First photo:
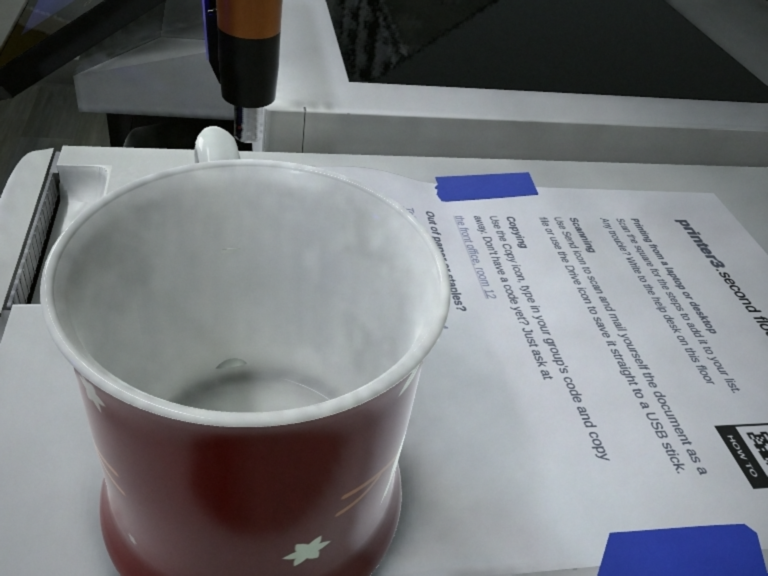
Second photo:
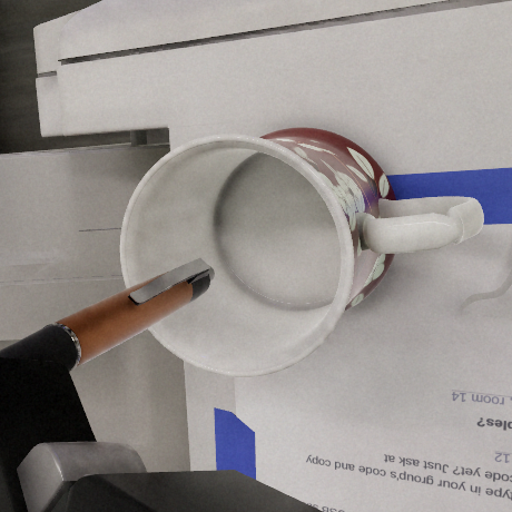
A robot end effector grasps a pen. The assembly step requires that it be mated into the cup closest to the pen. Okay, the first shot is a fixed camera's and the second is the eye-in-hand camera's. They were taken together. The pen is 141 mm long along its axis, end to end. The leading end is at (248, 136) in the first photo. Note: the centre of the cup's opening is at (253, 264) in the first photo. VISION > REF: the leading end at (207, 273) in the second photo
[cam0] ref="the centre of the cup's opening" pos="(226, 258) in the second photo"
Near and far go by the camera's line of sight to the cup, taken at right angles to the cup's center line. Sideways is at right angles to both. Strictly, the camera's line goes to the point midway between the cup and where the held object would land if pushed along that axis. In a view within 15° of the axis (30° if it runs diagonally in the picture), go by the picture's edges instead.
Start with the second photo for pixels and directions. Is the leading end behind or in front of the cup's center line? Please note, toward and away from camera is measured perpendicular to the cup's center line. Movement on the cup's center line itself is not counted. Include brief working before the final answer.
The second photo: leading end at (207, 273), cup at (226, 258)
The first photo: leading end at (248, 136), cup at (253, 264)
Let g be the gap along the axis, d the offset away from the second photo's camera, and s the offset downward in the second photo
s ≈ 1.3 mm
In the second photo it looks 8.0 mm out along the axis: 0.42 g + 0.91 d - 0.01 s = 8.0
In the first photo it looks 27.0 mm out along the axis: 0.77 g - 0.56 d + 0.32 s = 27.0
Solving: g = 30.6 mm, d = -5.3 mm
=> In front
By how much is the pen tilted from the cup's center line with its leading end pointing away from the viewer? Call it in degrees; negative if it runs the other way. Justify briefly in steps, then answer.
Leading end at (207, 273)
50 mm back along its center line: (133, 310)
If it were straight, that would be at (134, 311)
The difference has a component of 0.7 px away from the viewer
At about 3.01 px/mm, that's 0.7 / 3.01 = 0.2 mm
Its tail end leans asin(0.2 / 50) = 0° that way
=> 0
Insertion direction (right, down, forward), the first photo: [-0.14, 0.74, 0.65]
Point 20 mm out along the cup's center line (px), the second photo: (205, 269)
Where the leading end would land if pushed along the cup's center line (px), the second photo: (240, 255)
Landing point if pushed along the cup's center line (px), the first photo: (247, 250)
